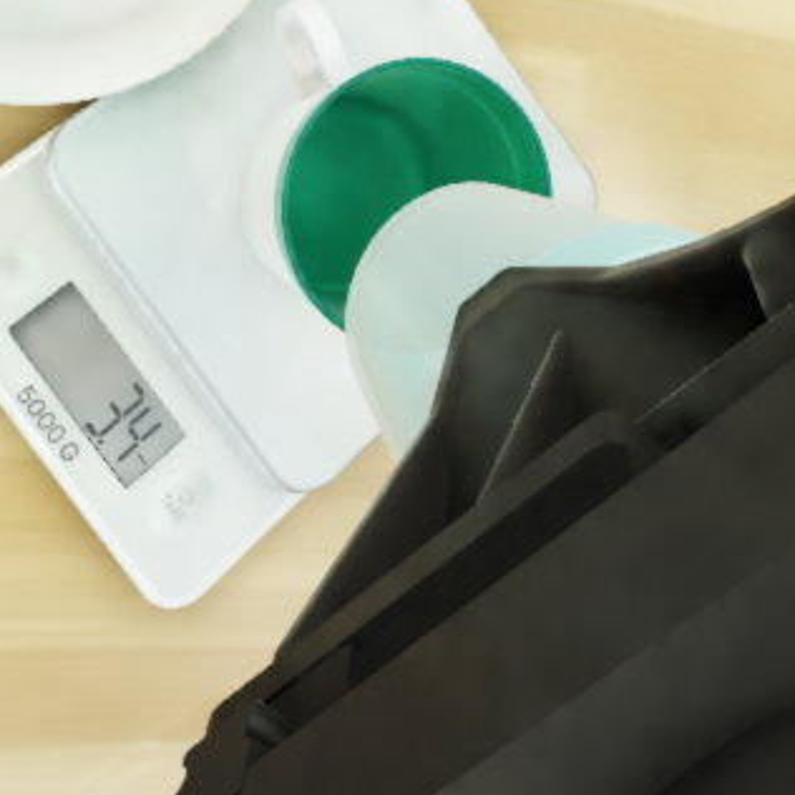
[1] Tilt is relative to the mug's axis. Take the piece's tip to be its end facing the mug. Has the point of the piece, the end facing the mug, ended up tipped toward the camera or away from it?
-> Toward the camera

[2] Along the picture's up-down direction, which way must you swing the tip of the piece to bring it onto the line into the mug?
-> Downward

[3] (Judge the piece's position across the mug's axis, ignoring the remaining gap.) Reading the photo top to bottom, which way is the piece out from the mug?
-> Toward the bottom

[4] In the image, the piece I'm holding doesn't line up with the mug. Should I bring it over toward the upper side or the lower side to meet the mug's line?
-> upper

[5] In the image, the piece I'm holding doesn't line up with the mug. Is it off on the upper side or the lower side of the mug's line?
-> lower
